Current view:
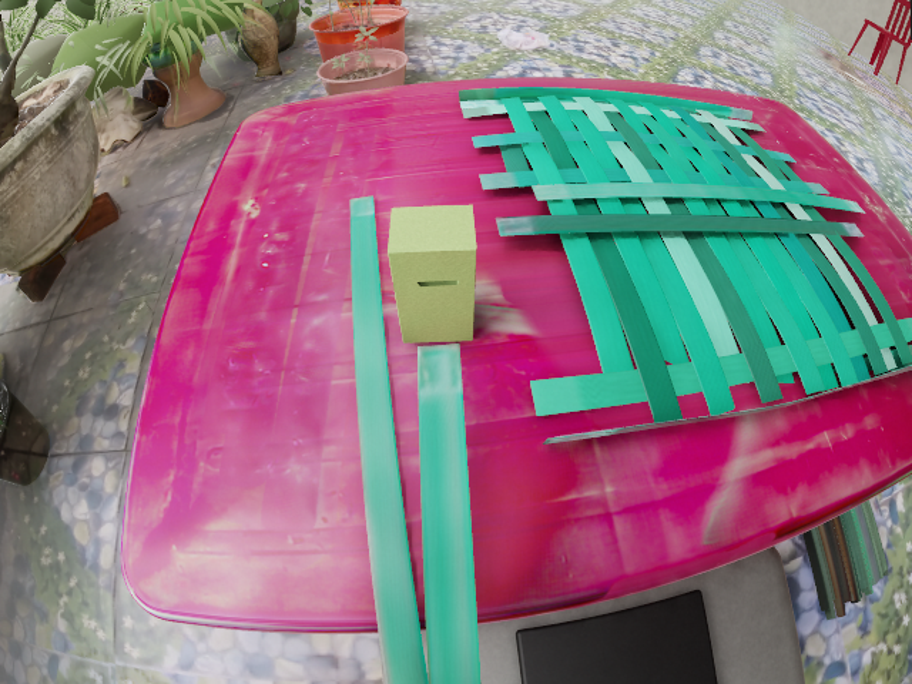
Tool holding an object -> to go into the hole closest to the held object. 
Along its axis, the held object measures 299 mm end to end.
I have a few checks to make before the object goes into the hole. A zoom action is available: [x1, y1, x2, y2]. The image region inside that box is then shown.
[300, 240, 560, 500]
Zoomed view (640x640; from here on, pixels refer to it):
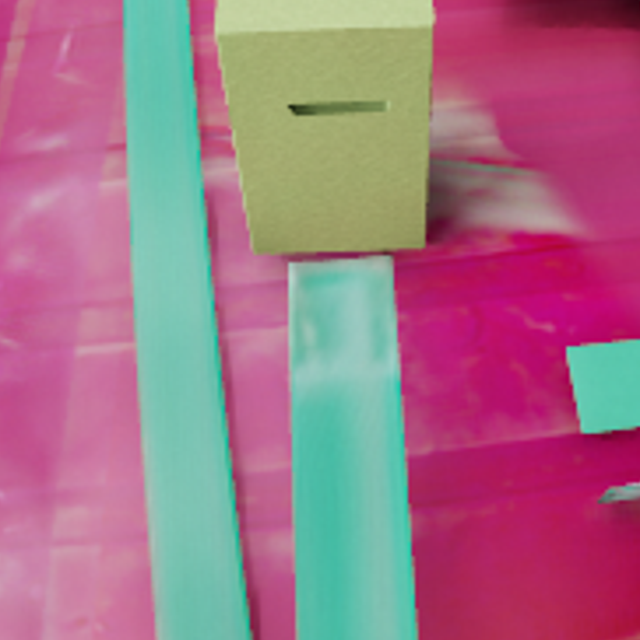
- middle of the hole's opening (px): (340, 108)
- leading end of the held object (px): (340, 258)
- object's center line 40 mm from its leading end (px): (349, 514)
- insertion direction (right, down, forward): [-0.04, -0.82, 0.57]
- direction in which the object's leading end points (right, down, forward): [-0.05, -0.86, 0.51]
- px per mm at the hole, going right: 6.1
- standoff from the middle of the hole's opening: 29 mm
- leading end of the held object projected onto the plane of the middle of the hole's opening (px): (337, 113)
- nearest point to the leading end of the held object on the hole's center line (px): (343, 253)
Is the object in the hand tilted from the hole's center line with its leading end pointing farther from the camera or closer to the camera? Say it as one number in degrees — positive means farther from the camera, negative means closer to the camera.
-4
